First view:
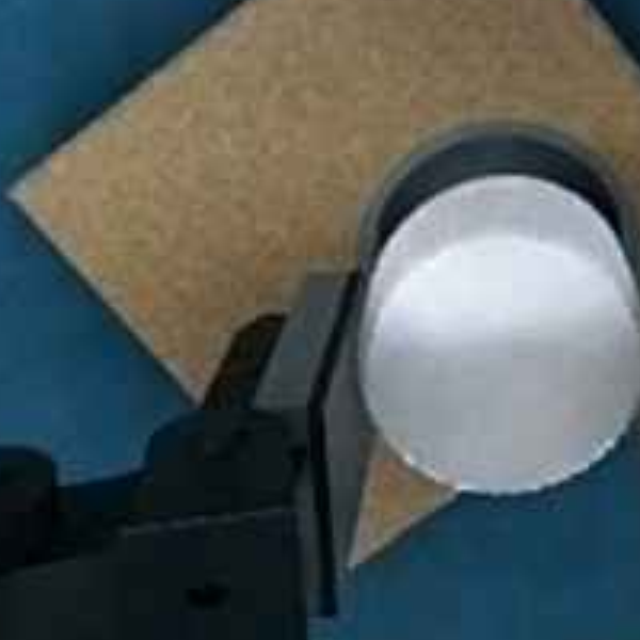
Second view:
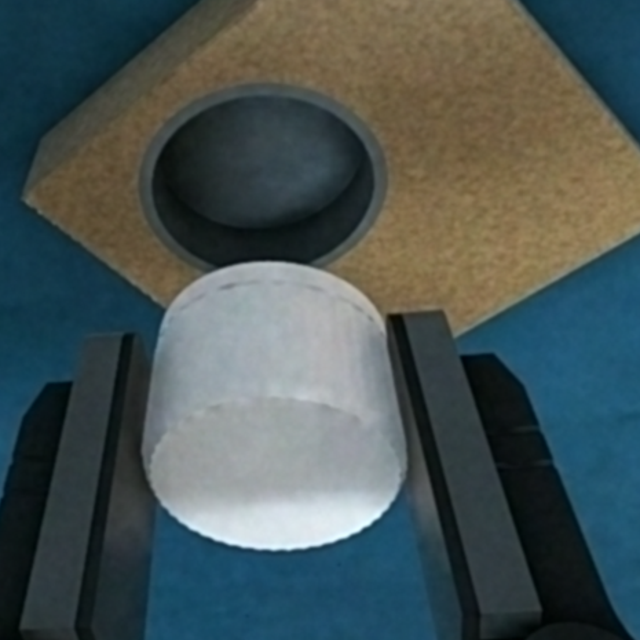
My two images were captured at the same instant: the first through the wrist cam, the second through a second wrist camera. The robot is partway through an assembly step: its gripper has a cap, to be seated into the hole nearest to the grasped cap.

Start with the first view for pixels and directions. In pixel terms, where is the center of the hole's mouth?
[499, 258]
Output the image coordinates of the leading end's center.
[500, 299]
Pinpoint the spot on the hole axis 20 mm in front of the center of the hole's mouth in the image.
[498, 310]
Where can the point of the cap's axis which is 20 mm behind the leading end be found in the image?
[502, 366]
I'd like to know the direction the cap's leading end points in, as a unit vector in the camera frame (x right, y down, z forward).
[-0.02, -0.24, 0.97]
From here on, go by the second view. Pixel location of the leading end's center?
[270, 345]
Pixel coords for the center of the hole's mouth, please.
[262, 190]
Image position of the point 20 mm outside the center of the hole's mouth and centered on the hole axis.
[267, 275]
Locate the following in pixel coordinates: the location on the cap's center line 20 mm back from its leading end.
[275, 477]
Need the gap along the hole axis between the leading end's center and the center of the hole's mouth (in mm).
28.7 mm
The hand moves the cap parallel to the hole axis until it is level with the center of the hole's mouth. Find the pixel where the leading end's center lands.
[262, 214]
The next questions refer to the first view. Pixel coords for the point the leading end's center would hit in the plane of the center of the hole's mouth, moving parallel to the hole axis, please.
[501, 225]
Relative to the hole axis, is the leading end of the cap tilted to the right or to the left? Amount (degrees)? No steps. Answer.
left, 1°
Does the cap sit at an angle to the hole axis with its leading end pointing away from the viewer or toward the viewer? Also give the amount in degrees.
0°
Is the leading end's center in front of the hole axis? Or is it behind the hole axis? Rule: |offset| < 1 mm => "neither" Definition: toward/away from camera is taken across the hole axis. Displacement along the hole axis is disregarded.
in front
